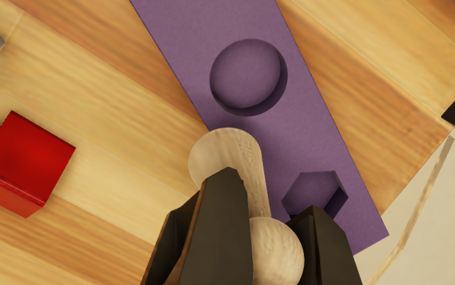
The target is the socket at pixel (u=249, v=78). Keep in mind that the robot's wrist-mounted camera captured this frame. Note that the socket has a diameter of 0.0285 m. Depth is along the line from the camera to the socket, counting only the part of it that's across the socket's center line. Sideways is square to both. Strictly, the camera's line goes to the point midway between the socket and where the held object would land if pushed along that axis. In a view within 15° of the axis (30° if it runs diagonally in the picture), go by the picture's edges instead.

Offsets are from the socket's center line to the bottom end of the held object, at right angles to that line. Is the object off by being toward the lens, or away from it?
Away from the lens, 10.6 mm.
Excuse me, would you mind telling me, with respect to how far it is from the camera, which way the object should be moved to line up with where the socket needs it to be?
Nearer the camera
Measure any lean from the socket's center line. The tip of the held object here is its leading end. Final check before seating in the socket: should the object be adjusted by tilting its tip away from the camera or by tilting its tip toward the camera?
It should be adjusted by tilting its tip 4.1° away from the camera.
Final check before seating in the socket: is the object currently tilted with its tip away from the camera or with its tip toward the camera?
It is tilted with its tip 4.1° toward the camera.
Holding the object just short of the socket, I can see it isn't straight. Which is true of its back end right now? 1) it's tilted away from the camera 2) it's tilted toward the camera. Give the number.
1
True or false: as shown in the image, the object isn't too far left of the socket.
False
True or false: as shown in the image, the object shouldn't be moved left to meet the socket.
True
